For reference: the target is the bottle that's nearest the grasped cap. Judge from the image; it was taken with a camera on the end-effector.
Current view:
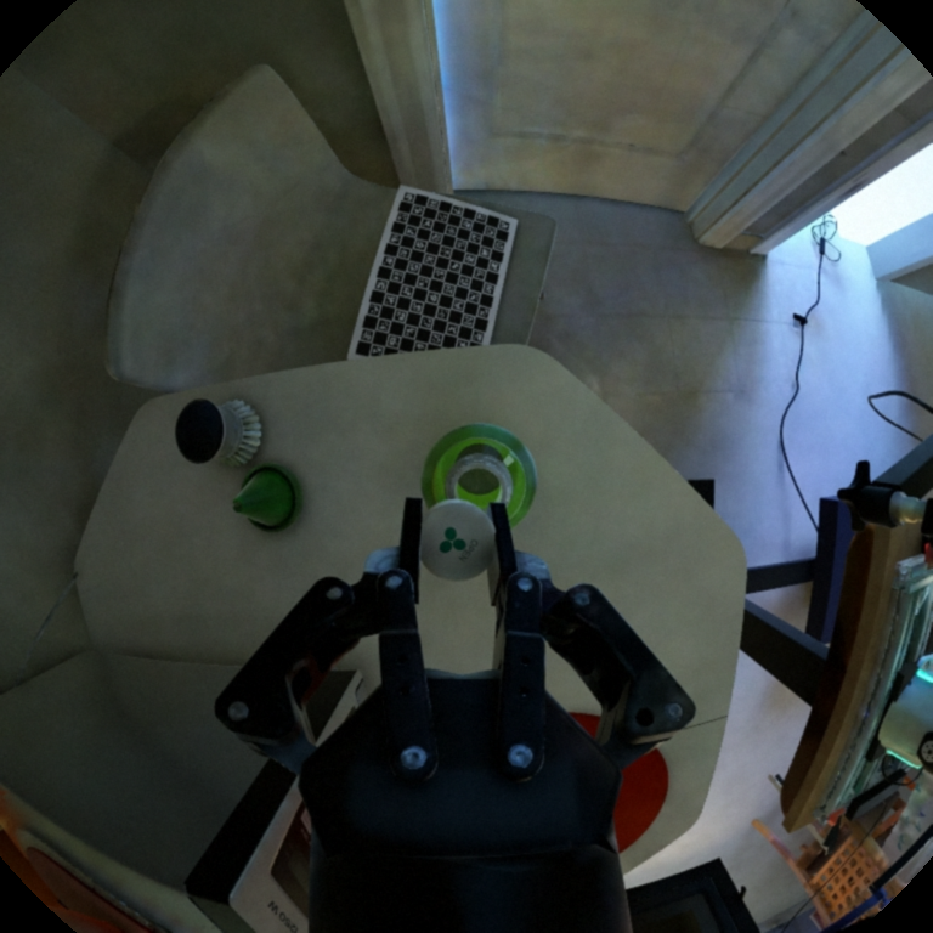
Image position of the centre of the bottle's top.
[478, 492]
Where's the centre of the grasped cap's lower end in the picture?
[454, 535]
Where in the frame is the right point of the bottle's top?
[507, 492]
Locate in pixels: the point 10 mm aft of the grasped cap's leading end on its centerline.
[456, 539]
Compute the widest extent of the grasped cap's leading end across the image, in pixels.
74
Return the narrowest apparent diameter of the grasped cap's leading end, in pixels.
72
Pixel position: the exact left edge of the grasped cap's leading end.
[417, 535]
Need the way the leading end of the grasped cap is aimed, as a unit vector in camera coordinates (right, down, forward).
[-0.09, 0.00, 1.00]
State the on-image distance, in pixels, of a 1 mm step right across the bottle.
2.3
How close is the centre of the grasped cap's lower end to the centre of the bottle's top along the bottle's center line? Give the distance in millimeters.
Can't tell exactly from nearly end-on: about 0 to 17 mm. A side view would help.
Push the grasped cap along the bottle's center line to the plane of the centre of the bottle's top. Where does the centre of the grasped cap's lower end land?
[456, 529]
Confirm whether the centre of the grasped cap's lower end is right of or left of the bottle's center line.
left
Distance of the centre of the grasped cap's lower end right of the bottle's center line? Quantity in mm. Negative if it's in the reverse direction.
-9.4
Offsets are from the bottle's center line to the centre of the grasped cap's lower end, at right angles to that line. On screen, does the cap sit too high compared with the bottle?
No
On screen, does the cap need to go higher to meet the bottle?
Yes
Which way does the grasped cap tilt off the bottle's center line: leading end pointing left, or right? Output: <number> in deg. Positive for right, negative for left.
-7
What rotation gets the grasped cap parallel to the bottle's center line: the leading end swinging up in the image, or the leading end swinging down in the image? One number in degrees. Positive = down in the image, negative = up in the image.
-2
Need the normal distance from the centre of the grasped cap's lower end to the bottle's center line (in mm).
19.0
